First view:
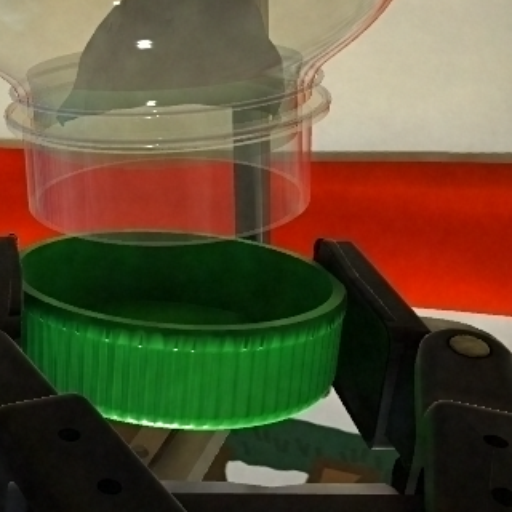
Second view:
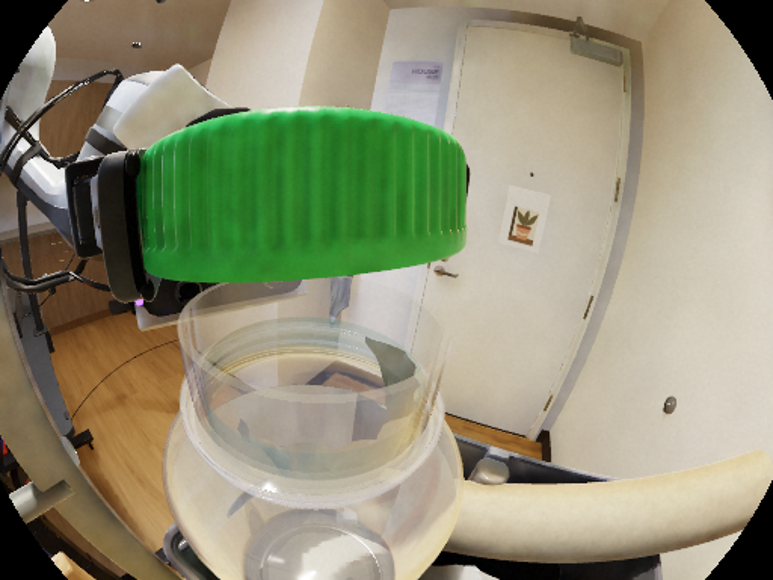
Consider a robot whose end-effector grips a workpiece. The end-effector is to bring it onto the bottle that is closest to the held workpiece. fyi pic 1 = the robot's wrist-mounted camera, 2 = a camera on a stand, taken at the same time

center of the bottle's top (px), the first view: [165, 196]
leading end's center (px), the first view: [170, 270]
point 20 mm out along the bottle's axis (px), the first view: [169, 295]
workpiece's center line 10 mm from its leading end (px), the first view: [167, 323]
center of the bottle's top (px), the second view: [315, 310]
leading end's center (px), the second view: [303, 239]
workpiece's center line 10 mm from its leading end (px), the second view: [302, 186]
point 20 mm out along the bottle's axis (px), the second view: [326, 199]
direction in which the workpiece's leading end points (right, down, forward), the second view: [-0.01, 0.95, 0.30]
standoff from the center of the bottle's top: 11.9 mm
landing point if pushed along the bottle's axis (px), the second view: [299, 297]
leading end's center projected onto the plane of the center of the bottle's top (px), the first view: [168, 208]

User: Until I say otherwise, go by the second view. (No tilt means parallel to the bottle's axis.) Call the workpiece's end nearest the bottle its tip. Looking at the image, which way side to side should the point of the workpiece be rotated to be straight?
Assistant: Left

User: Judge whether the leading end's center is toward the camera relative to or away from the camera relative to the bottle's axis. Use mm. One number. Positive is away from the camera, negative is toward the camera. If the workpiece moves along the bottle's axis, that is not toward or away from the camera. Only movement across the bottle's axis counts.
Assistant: 5.9

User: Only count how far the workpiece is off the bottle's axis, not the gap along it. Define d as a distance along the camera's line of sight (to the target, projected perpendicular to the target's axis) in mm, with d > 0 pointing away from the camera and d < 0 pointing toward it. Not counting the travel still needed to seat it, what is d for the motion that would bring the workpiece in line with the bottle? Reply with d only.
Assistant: -5.9

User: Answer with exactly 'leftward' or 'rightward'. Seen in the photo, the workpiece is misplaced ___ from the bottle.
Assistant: leftward

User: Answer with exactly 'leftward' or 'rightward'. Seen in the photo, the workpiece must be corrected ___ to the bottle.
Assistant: rightward

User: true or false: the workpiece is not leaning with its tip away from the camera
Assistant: true
